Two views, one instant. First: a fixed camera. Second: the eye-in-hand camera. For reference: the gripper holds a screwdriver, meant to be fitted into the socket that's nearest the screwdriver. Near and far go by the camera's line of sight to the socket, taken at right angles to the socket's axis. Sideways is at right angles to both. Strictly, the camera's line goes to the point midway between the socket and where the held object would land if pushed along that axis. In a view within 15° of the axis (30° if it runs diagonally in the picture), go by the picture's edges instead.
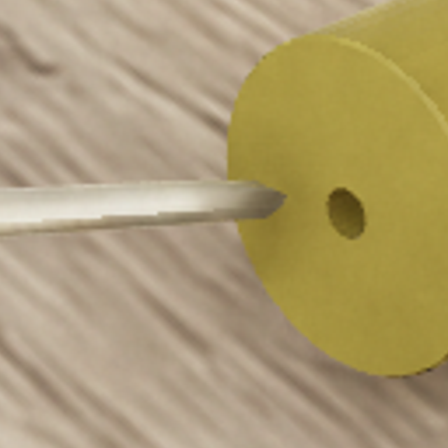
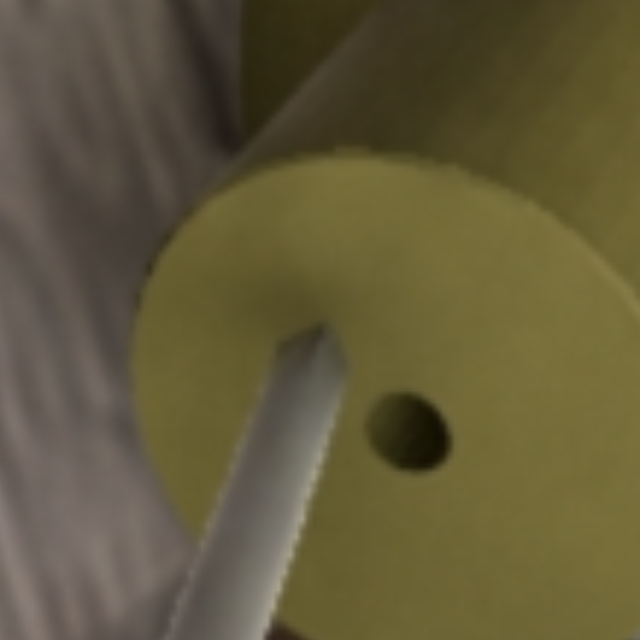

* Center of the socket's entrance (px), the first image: (346, 213)
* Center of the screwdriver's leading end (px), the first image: (282, 197)
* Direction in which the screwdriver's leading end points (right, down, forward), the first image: [0.72, -0.17, 0.67]
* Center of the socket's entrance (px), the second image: (407, 432)
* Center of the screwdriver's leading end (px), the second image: (324, 329)
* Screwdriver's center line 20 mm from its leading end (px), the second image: (272, 476)
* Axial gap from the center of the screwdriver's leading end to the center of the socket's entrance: 1.2 mm
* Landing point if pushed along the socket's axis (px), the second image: (331, 319)
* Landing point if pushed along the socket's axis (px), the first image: (290, 194)
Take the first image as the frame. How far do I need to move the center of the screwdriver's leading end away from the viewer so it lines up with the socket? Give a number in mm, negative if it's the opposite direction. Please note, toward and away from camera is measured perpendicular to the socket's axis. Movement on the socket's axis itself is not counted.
-7.9
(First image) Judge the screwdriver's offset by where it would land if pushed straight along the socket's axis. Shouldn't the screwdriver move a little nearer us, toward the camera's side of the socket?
Yes
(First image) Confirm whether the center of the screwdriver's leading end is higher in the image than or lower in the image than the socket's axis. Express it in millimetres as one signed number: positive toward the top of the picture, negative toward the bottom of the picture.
4.8
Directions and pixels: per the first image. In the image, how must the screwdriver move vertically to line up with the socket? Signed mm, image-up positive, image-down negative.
-4.8 mm
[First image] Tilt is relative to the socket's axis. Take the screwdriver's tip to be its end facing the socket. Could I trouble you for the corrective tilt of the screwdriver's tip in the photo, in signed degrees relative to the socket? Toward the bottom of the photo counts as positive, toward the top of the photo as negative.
-14.0°
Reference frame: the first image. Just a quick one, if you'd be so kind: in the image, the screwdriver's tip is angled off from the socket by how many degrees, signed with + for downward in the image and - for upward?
+14.0°
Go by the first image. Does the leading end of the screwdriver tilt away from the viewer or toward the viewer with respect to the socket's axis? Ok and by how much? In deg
11.5° away
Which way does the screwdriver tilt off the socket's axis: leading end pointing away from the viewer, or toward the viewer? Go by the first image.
Away
